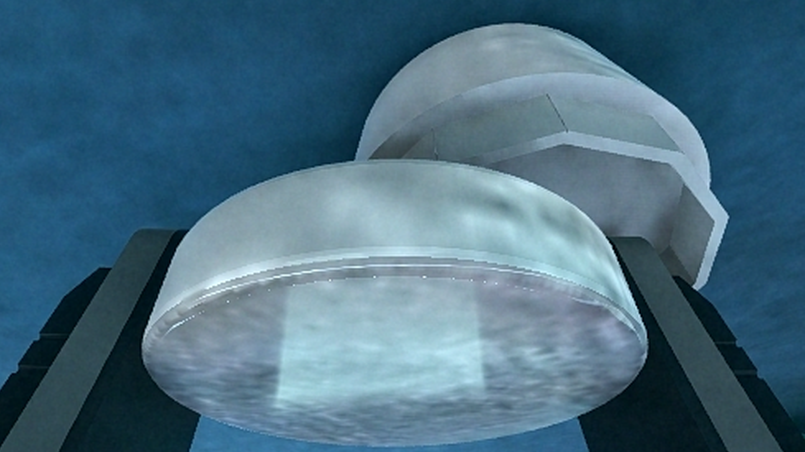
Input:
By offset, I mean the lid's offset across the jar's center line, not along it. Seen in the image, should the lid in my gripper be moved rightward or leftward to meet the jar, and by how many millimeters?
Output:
Rightward, 18.4 mm

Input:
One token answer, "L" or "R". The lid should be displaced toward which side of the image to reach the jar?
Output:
R

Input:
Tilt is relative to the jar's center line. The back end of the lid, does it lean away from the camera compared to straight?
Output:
Yes
